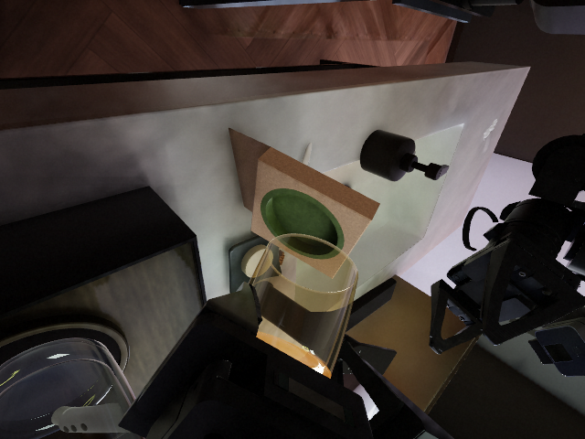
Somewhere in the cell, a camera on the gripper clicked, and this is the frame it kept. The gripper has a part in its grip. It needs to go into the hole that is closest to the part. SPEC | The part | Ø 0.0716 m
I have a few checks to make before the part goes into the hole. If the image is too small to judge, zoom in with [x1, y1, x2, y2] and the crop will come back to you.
[230, 70, 520, 360]
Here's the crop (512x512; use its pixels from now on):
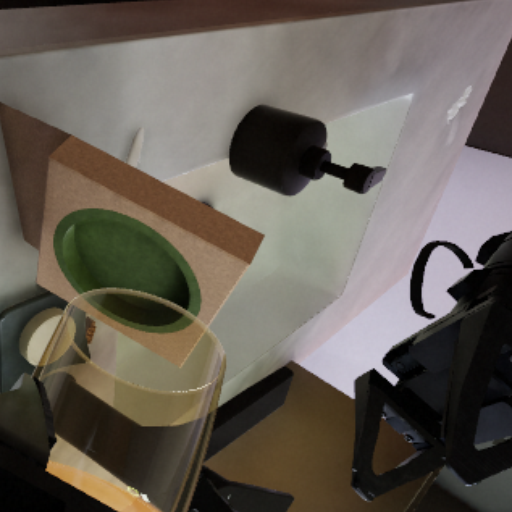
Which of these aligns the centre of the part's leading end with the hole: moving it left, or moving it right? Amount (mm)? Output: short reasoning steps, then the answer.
Leading end at x=141, y=345, hole at x=123, y=276
Gap along the axis ≈ 39.4 mm
Pushed straight in, it lands at x=178, y=282
Its miss has a component of 50.3 px right
Scale that way ≈ 2.06 px/mm
Offset = 50.3 / 2.06 = 24.4 mm
Answer: Left, 24.4 mm
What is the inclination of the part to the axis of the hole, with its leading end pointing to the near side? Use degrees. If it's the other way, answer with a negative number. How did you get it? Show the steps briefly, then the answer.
Leading end at x=141, y=345
50 mm back along its center line: x=101, y=455
If it were straight, that would be at x=80, y=446
The difference has a component of 2.5 px to the near side
At about 0.9 px/mm, that's 2.5 / 0.9 = 2.8 mm
Its rear end leans asin(2.8 / 50) = 3° that way, so its leading end points to the far side
Answer: -3
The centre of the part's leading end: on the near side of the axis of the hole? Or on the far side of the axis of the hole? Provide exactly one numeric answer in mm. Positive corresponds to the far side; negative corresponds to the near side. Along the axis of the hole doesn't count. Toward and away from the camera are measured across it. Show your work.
Leading end at x=141, y=345, hole at x=123, y=276
Gap along the axis ≈ 39.4 mm
Pushed straight in, it lands at x=178, y=282
Its miss has a component of 24.9 px to the near side
Scale that way ≈ 1.23 px/mm
Offset = 24.9 / 1.23 = 20.2 mm
Answer: -20.2
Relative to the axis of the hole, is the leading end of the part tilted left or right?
Left
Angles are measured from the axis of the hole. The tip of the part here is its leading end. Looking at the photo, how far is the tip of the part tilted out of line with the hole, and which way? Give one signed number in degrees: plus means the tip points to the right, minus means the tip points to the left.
-9°
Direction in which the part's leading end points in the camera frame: [0.33, -0.70, 0.64]
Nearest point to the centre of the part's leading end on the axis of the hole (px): x=83, y=332
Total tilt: 10 degrees
